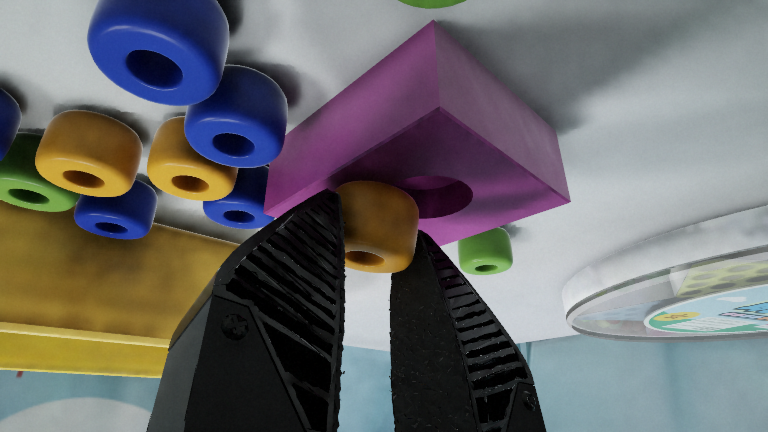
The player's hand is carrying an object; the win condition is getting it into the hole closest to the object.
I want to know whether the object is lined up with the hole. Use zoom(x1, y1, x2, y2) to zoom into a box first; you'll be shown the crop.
zoom(160, 30, 530, 400)
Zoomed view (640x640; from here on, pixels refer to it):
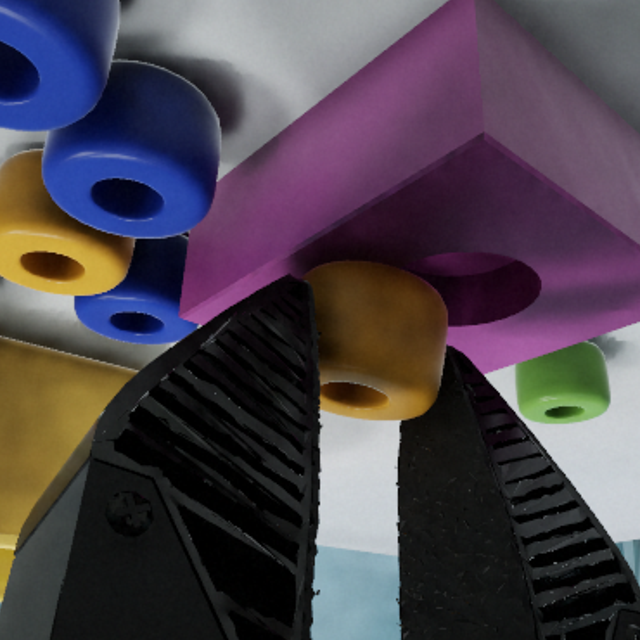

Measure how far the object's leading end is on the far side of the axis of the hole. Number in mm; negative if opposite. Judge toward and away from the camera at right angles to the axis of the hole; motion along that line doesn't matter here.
-4

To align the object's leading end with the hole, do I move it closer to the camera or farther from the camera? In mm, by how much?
4 mm farther

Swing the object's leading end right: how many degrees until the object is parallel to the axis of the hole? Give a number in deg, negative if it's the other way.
-9

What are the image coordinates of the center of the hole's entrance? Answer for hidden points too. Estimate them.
(460, 292)

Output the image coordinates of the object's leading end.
(372, 296)

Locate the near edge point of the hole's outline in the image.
(464, 251)

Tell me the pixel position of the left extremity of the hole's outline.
(381, 294)

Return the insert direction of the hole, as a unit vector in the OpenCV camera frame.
[0.00, -0.90, 0.43]

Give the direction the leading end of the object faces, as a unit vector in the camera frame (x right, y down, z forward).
[0.15, -0.89, 0.43]

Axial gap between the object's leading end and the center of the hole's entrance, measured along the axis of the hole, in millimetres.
2 mm

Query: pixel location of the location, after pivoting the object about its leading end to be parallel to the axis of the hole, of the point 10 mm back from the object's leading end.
(372, 347)

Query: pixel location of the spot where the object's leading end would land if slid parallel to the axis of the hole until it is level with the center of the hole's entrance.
(372, 283)
